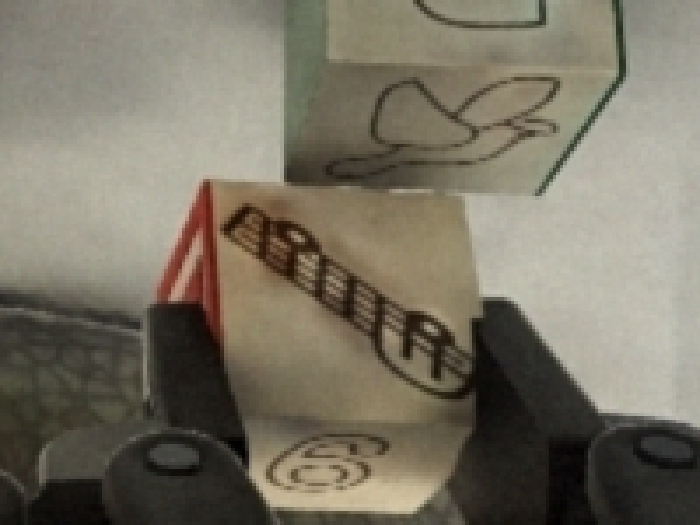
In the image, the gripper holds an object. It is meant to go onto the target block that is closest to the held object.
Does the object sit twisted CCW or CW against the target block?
It sits twisted 6° CW.
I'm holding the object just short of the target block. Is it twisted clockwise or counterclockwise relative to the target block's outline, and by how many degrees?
Clockwise, 6 degrees.
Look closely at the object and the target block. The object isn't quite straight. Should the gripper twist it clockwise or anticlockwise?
anticlockwise
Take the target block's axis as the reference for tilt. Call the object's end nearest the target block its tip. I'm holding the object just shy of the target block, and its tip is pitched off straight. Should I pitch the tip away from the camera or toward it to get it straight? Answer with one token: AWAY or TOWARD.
TOWARD
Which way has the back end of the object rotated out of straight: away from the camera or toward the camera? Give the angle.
Toward the camera, 4°
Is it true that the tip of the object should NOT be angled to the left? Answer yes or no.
yes
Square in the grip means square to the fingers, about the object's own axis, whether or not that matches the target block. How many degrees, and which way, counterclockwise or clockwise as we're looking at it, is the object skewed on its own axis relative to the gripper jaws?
7 degrees clockwise
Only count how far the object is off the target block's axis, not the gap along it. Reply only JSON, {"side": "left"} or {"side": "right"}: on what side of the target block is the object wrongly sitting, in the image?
{"side": "left"}
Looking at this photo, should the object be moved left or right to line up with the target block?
It should be moved right.
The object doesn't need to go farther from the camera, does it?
No, it doesn't.
